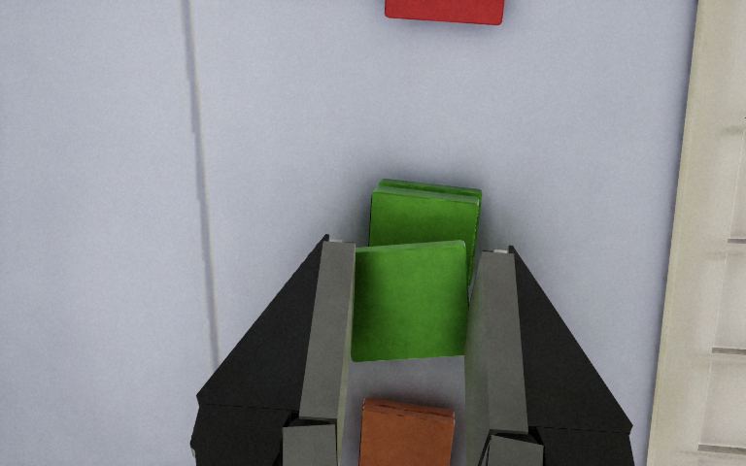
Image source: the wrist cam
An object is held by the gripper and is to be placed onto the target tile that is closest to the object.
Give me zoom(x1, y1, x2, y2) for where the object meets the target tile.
zoom(300, 130, 570, 400)
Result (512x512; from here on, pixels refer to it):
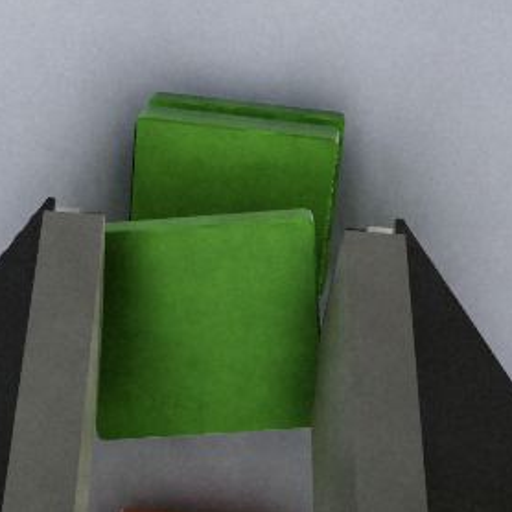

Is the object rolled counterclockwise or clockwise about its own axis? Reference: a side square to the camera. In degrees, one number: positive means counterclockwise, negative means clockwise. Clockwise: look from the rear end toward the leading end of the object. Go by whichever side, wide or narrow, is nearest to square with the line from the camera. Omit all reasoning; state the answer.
5

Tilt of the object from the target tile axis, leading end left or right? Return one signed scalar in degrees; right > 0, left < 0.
-8

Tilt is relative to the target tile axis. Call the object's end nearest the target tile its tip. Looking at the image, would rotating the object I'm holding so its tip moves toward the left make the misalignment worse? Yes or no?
Yes

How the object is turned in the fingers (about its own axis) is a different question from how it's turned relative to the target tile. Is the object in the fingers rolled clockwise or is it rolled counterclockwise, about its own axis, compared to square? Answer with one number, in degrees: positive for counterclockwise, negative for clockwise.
9

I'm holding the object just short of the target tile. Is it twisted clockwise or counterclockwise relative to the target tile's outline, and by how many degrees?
Counterclockwise, 9 degrees.

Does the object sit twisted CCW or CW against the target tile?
It sits twisted 9° CCW.
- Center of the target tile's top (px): [227, 221]
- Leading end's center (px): [201, 321]
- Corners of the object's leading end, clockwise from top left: [73, 224], [312, 206], [323, 414], [99, 428]
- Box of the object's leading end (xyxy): [73, 206, 323, 428]
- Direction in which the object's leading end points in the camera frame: [0.04, -0.38, 0.92]

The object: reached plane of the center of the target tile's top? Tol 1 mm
No
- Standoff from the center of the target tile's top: 28 mm
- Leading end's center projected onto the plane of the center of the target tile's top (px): [230, 224]
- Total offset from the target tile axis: 1 mm
